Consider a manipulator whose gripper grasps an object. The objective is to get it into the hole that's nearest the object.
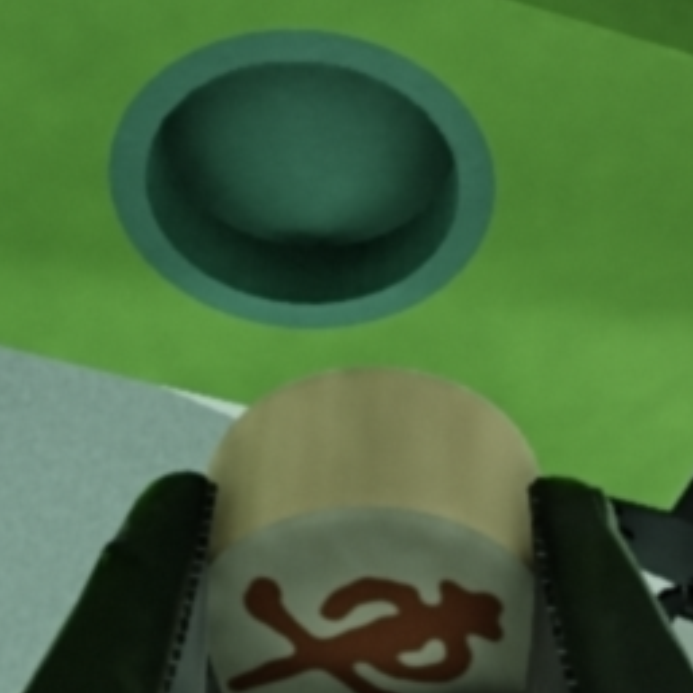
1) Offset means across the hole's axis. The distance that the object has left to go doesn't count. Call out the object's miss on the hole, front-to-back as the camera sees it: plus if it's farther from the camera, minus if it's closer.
+7 mm
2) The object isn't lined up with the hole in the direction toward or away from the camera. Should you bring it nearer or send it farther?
Nearer
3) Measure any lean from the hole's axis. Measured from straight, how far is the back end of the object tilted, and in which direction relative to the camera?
4°, toward the camera
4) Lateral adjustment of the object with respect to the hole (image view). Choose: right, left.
Left
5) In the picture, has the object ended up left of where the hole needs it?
No
